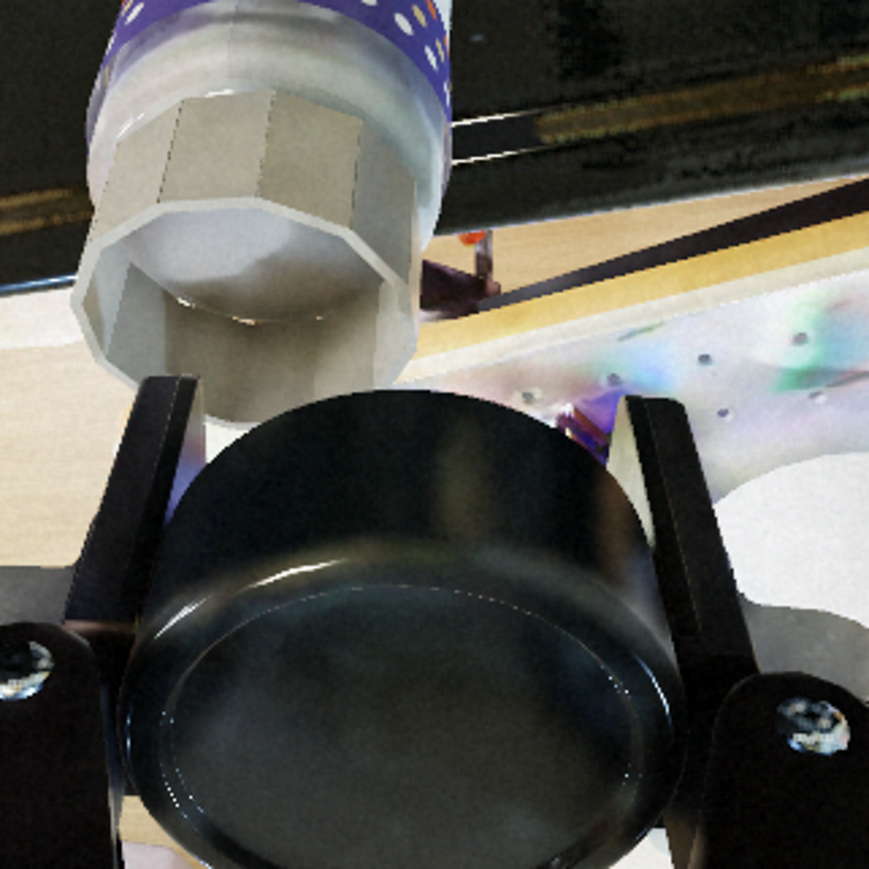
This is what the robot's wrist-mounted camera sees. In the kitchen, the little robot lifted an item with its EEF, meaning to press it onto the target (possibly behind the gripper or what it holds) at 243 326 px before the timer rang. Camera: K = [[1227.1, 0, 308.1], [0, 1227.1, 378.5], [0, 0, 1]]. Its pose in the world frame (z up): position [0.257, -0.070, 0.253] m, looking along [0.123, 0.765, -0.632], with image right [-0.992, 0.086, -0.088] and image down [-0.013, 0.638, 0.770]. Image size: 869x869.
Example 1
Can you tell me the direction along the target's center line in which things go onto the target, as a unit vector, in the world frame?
[0.00, 0.00, -1.00]

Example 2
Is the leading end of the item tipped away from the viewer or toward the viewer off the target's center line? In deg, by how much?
Away, 18°

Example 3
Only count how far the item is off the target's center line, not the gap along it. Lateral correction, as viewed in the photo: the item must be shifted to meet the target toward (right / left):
Left

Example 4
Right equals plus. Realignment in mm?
-19.2 mm

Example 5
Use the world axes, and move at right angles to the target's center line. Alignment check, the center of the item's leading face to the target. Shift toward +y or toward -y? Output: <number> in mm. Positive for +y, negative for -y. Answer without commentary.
1.3

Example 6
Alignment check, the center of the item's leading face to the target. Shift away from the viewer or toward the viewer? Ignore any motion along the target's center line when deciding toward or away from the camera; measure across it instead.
Away

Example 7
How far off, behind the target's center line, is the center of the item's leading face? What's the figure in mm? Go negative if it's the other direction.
-4.0

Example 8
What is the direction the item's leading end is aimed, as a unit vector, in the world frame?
[0.02, 0.31, -0.95]

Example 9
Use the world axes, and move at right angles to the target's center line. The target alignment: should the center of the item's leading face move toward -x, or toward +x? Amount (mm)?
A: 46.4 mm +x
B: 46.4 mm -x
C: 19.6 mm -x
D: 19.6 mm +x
D

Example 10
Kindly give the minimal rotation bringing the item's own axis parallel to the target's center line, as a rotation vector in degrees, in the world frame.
[-18, 1, 0]
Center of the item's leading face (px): [407, 583]
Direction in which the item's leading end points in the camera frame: [0.09, -0.54, 0.84]
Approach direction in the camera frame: [0.09, -0.77, 0.63]
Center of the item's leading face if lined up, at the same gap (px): [201, 583]
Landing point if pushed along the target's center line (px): [418, 320]
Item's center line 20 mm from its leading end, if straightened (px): [398, 795]
